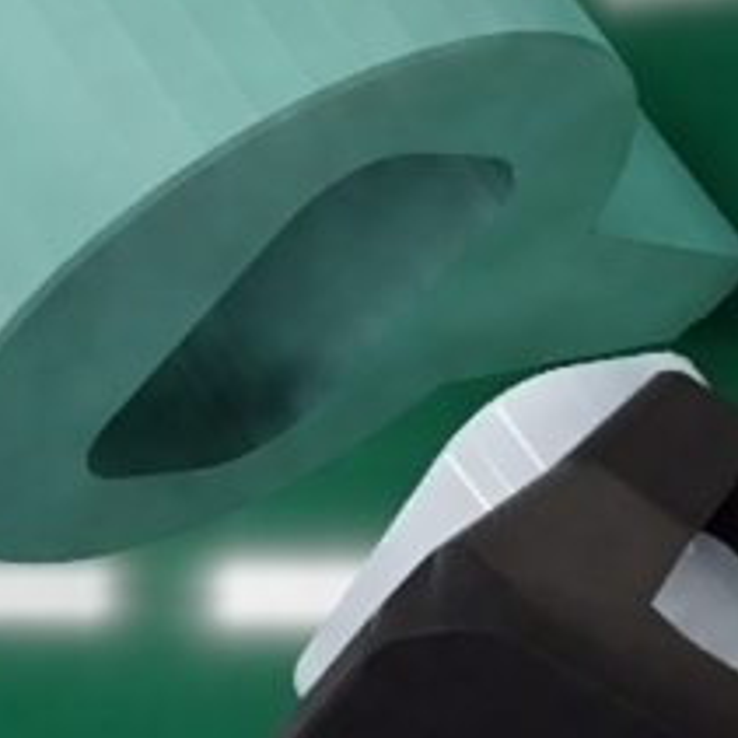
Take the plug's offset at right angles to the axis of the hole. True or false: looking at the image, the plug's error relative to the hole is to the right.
True
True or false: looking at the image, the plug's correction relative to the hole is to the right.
False
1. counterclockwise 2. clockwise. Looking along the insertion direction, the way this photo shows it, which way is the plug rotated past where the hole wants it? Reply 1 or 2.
1
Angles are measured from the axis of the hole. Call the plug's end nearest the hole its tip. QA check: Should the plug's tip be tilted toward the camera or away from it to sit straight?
The tip should be tilted 6° toward the camera.
